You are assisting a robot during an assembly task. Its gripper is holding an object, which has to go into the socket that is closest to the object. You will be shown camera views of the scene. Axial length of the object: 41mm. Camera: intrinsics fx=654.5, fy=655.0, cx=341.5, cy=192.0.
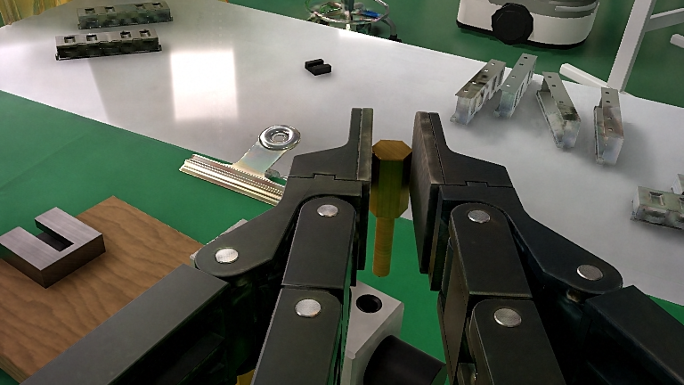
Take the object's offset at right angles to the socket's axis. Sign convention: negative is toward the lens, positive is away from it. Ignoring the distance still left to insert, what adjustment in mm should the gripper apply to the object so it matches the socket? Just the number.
2.5
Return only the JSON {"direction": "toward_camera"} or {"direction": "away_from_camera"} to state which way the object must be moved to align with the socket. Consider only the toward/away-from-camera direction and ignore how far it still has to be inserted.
{"direction": "away_from_camera"}
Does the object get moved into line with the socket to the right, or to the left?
left
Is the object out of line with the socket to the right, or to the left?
right
